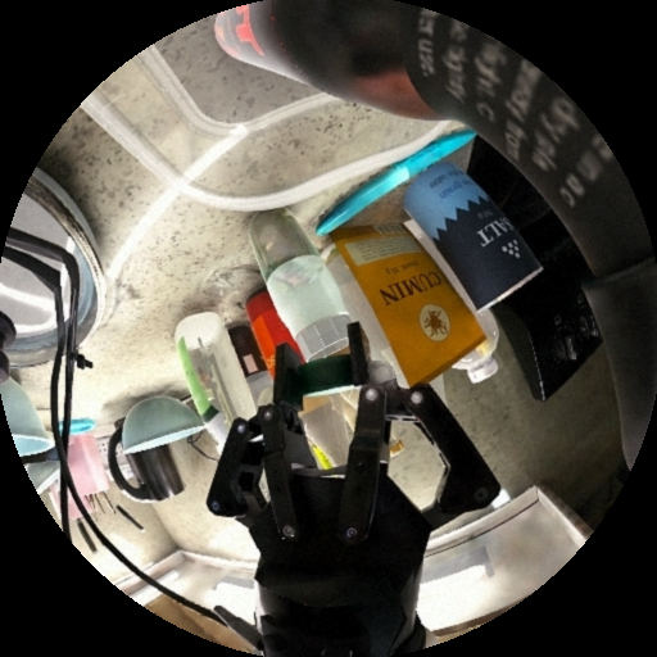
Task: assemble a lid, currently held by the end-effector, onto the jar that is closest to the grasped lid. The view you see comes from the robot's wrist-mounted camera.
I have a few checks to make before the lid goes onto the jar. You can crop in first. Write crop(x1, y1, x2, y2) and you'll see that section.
crop(250, 290, 380, 420)
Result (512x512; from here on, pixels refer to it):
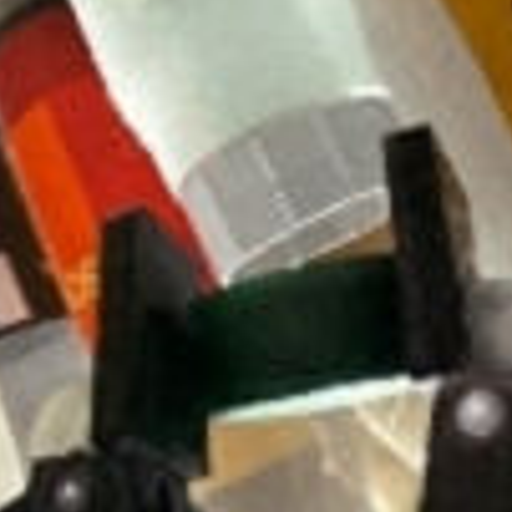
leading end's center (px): [315, 289]
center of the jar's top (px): [325, 234]
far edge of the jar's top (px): [331, 249]
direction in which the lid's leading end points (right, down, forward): [-0.20, -0.92, 0.34]
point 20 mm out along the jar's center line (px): [385, 351]
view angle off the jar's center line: 81 degrees
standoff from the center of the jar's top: 0.006 m
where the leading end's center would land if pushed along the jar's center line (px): [297, 253]
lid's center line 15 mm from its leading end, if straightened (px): [358, 374]
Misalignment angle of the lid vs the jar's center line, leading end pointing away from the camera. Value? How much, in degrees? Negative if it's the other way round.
+6
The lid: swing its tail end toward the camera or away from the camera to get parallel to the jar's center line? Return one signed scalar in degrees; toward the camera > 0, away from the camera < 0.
-6
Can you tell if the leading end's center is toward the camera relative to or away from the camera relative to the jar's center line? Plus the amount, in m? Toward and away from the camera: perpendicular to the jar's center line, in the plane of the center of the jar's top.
Unclear from this view: probably between 0.005 m toward and 0.016 m away. I'd look again from closer, or from another side.
